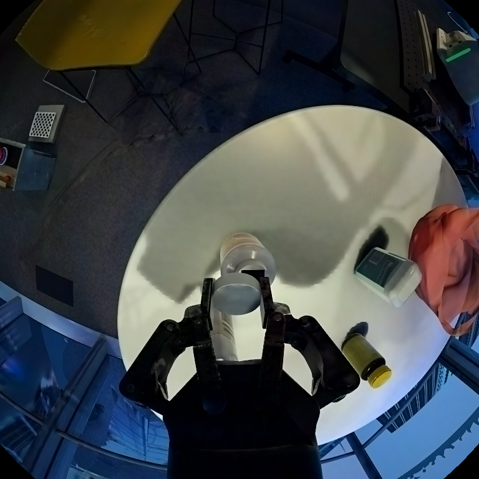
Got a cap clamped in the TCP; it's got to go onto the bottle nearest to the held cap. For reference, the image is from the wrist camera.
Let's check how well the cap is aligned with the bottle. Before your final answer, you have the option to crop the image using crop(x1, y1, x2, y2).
crop(180, 210, 320, 350)
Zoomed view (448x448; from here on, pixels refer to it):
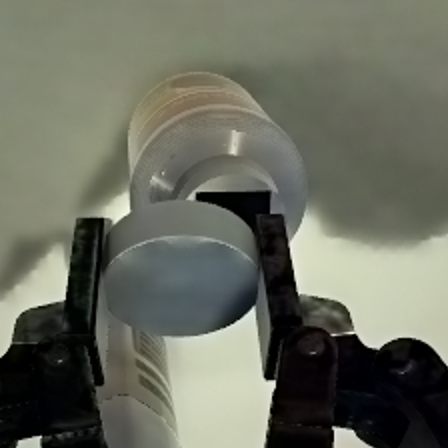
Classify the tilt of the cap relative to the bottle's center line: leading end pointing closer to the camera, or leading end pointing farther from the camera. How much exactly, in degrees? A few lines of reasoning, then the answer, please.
If it were straight, the cap would be seen about 26° from end-on
It's seen about 48° from end-on
Its back end leans 48 - 26 = 22° farther from the camera, so its leading end points closer to the camera
=> 22 deg closer
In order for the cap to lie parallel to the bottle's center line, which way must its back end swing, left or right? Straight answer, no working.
Right
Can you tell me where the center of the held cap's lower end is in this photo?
[179, 255]
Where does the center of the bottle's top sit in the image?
[232, 227]
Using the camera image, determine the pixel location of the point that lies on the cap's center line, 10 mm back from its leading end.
[180, 285]
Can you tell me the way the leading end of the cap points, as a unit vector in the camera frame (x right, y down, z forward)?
[-0.04, -0.57, 0.82]
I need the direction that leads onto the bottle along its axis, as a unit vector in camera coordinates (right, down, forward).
[-0.10, -0.21, 0.97]
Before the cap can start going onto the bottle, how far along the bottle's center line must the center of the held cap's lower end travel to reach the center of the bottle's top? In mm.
15.3 mm
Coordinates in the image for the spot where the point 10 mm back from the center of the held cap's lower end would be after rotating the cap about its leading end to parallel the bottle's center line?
[183, 272]
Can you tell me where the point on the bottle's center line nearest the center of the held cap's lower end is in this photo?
[241, 249]
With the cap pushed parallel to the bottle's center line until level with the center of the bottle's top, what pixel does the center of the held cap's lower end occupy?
[175, 231]
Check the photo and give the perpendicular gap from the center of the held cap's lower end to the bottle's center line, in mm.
15.9
